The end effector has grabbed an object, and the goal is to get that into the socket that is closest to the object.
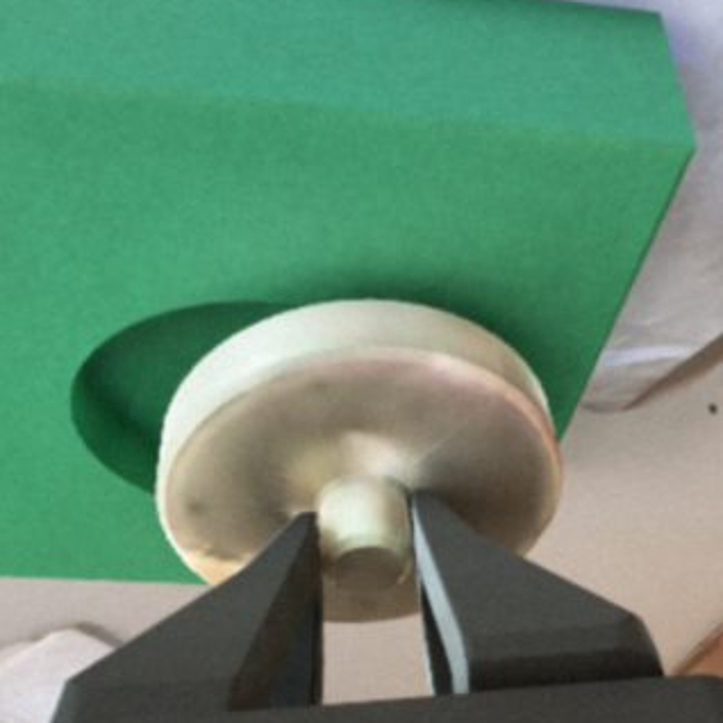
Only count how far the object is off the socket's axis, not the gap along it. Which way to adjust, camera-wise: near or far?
Far.
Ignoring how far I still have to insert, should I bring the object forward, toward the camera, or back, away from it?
I should bring it back.
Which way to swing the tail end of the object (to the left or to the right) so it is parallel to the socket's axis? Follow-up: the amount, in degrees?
2° left
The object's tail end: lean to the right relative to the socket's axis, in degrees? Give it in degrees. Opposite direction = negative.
2
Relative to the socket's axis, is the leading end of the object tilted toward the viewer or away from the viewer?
away
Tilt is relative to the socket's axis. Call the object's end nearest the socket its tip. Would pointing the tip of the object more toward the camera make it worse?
No
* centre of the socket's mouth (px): (263, 424)
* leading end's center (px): (359, 448)
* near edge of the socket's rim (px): (260, 301)
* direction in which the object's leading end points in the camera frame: [-0.10, -0.66, 0.74]
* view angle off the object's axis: 45°
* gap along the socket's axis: 10.1 mm
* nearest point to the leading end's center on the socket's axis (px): (260, 469)
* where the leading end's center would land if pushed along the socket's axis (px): (359, 402)
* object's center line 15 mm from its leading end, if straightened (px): (359, 521)
